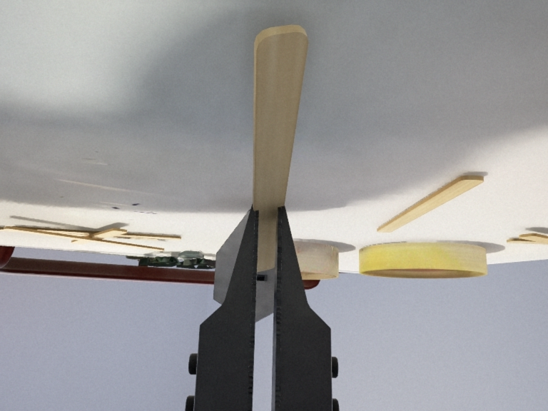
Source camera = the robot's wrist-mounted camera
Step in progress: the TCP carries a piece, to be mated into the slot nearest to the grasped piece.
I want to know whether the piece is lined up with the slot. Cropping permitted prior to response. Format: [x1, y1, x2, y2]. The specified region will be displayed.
[200, 210, 300, 310]
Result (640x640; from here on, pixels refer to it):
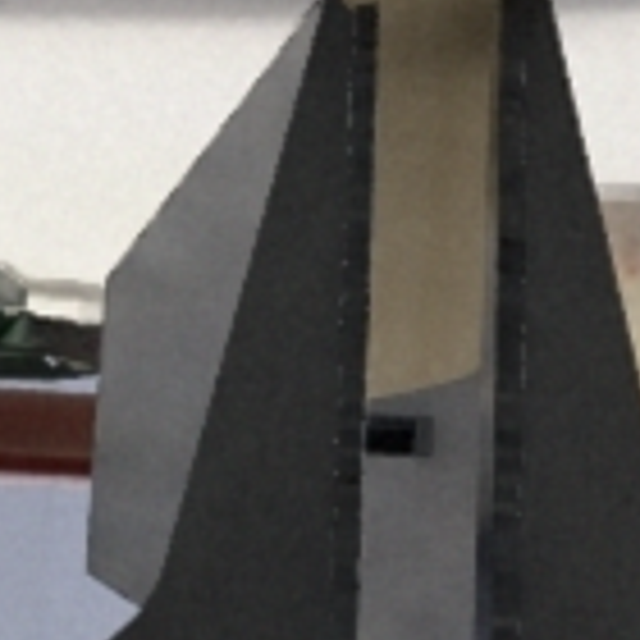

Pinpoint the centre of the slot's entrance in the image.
(348, 433)

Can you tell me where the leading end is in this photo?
(408, 377)

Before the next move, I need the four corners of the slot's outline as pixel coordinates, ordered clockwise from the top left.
(281, 413), (417, 418), (416, 453), (279, 448)

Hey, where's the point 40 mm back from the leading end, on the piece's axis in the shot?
(430, 98)

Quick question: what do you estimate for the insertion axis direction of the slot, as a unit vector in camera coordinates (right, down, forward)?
[-0.04, 0.22, 0.97]

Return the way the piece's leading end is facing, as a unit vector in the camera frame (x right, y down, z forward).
[-0.05, 0.46, 0.89]

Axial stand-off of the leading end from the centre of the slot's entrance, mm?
Hard to tell from nearly end-on: about 7 to 28 mm. A look from the side would help.

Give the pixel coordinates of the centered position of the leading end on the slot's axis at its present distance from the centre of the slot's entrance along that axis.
(347, 406)

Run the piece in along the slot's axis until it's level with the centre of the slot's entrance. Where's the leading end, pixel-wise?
(402, 408)

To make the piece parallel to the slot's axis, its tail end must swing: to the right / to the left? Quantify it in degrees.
0 deg

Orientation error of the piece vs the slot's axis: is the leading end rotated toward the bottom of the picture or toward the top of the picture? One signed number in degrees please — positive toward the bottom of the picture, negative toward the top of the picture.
14

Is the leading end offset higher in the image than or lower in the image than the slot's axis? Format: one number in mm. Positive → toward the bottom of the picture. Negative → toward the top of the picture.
-1.7

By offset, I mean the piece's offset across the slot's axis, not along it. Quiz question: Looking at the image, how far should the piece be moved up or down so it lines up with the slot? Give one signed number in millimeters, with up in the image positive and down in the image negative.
-1.7 mm

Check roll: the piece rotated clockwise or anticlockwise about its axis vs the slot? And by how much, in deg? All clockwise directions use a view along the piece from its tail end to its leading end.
Anticlockwise, 15 deg

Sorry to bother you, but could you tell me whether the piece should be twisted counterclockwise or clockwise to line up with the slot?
Clockwise
